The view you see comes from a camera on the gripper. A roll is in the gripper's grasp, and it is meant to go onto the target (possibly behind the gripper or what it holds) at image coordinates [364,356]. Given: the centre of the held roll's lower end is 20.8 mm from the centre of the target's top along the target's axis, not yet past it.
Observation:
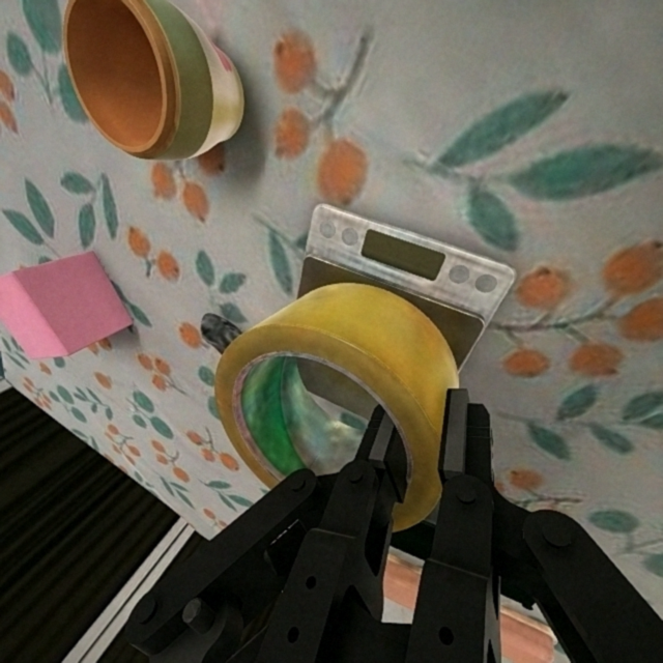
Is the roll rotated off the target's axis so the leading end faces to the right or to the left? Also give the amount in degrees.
right, 4°

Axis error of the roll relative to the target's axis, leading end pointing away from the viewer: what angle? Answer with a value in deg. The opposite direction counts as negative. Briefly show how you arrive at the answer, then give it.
Leading end at x=357, y=374
50 mm back along its center line: x=314, y=436
If it were straight, that would be at x=319, y=444
The difference has a component of 3.1 px toward the viewer
At about 1.48 px/mm, that's 3.1 / 1.48 = 2.1 mm
Its rear end leans asin(2.1 / 50) = 2° that way, so its leading end points away from the viewer
So: 2

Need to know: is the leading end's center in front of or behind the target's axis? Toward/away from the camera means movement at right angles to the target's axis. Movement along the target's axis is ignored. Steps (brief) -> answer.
Leading end at x=357, y=374, target at x=364, y=356
Gap along the axis ≈ 20.8 mm
Pushed straight on, it lands at x=368, y=353
Its miss has a component of 3.9 px toward the viewer
Scale that way ≈ 1.33 px/mm
Offset = 3.9 / 1.33 = 2.9 mm
So: in front

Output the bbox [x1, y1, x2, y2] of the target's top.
[282, 251, 490, 443]
